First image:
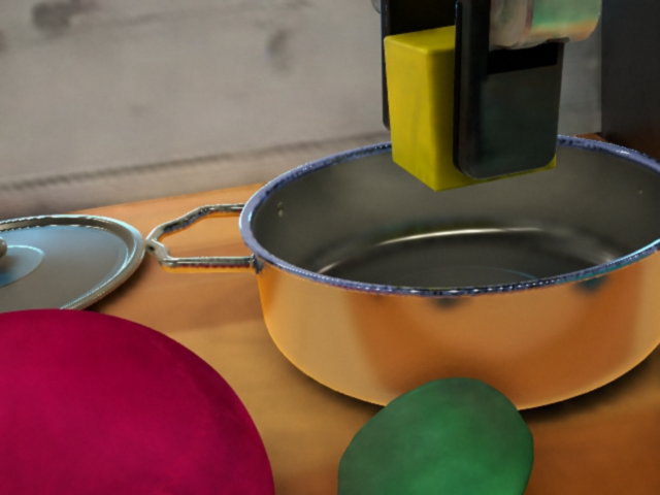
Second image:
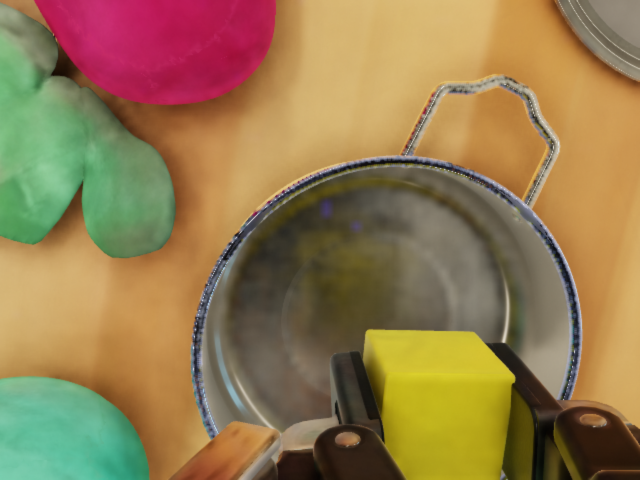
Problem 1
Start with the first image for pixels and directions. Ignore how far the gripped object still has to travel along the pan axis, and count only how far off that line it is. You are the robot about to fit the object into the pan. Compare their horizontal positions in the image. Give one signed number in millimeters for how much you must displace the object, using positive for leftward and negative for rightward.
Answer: +3.4 mm

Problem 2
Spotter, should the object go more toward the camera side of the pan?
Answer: Yes

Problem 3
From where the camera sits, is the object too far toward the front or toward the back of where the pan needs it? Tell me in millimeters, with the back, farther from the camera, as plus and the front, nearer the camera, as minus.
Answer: +6.8 mm

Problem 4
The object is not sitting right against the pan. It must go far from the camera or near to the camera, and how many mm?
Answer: Near to the camera, by 6.8 mm.
